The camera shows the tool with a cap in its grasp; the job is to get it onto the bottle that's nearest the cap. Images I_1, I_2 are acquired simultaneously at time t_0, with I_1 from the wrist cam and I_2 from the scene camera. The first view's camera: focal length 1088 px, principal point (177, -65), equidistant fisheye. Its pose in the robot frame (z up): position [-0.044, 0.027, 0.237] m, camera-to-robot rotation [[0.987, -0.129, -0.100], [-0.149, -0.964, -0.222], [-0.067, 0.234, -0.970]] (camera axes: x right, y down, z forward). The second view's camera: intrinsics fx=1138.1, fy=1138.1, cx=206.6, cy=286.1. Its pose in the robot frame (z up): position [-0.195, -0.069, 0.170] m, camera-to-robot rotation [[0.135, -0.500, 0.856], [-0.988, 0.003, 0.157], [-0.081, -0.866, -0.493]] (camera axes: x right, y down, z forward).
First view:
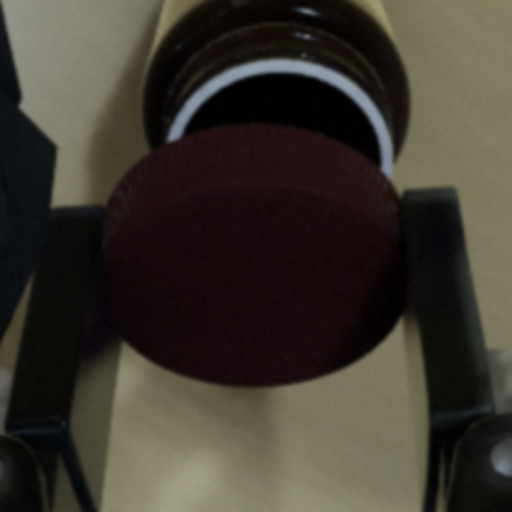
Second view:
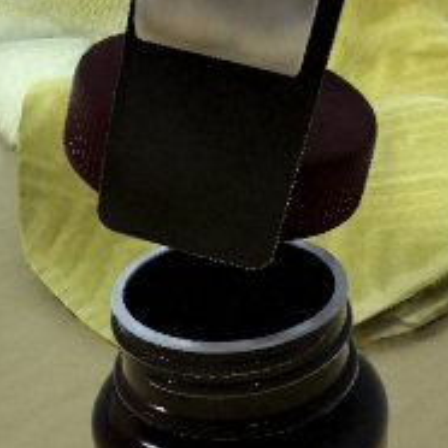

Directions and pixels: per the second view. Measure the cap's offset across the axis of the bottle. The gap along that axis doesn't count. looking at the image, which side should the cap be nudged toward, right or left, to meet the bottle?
right
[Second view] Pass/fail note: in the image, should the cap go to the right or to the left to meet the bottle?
To the right
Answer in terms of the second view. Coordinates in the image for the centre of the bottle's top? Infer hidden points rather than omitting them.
(229, 284)
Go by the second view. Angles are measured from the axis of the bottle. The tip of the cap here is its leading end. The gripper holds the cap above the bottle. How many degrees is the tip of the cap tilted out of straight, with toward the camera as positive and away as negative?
-5°
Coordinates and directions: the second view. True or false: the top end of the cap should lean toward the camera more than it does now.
False
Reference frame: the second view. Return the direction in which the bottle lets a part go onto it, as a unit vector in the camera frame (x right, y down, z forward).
[0.08, 0.87, 0.49]
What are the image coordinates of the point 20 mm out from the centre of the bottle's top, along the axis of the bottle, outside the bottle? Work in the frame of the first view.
(281, 231)
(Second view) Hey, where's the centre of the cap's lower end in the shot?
(214, 160)
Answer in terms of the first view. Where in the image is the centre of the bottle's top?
(278, 168)
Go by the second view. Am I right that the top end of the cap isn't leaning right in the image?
No
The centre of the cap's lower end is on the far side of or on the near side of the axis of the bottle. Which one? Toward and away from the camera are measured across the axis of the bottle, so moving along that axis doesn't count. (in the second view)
near side
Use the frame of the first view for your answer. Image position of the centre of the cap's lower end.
(254, 239)
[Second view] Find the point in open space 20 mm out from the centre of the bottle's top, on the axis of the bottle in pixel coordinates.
(218, 159)
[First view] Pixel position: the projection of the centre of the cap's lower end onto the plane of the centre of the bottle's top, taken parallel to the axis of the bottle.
(254, 170)
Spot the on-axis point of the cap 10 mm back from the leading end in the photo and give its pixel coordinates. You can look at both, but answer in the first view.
(253, 293)
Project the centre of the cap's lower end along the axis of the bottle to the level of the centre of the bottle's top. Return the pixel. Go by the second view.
(225, 296)
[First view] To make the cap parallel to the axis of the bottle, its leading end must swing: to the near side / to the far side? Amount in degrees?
16° to the far side
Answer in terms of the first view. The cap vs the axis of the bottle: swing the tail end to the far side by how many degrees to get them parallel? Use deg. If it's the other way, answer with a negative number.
-16
